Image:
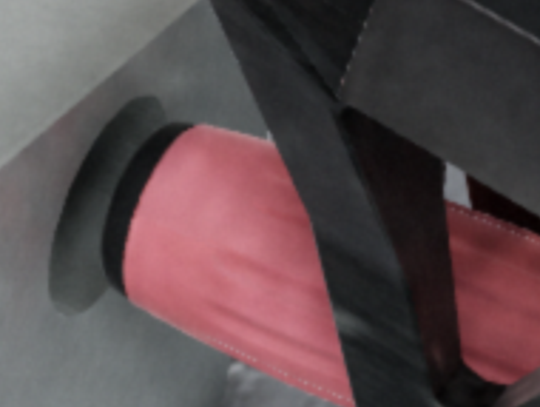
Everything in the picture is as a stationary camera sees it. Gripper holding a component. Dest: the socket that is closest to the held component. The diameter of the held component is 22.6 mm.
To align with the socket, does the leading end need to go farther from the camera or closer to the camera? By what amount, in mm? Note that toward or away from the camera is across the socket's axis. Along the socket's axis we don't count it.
1 mm farther
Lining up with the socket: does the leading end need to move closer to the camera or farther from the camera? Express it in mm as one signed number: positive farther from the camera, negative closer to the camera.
1
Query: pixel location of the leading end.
[131, 199]
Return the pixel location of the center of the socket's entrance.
[109, 206]
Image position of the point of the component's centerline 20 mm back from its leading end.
[308, 269]
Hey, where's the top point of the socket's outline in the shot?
[154, 96]
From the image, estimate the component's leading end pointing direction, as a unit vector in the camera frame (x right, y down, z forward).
[-0.86, -0.34, 0.39]
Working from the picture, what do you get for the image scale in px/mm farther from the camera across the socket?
3.5
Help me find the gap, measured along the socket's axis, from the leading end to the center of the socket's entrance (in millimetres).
2
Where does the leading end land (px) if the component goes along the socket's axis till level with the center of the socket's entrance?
[110, 190]
